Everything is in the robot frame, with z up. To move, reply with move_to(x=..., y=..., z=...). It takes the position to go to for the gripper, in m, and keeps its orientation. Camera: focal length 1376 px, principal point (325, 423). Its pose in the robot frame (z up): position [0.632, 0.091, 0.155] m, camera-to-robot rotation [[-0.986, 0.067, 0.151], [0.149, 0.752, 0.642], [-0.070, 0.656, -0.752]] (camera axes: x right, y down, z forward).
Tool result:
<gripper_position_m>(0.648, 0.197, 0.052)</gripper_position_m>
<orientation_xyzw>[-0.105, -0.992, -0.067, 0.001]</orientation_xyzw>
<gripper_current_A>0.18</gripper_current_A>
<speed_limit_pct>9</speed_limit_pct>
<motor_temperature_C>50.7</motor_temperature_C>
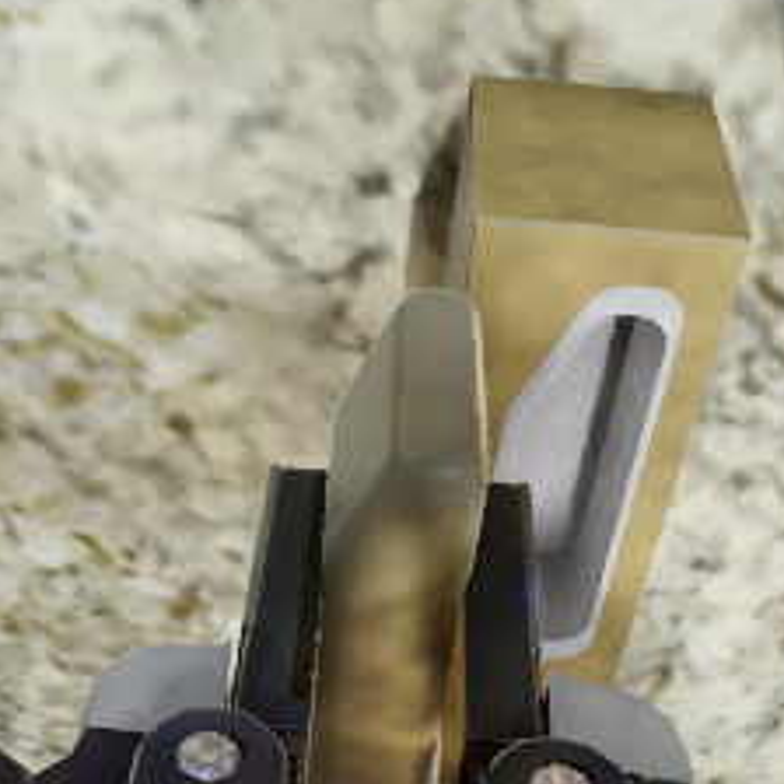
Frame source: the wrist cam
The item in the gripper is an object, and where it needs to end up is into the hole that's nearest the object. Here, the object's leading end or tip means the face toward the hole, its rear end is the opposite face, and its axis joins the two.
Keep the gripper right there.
move_to(x=0.648, y=0.197, z=0.052)

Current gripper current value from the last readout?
0.18 A

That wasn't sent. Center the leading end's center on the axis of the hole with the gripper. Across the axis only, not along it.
move_to(x=0.629, y=0.212, z=0.052)
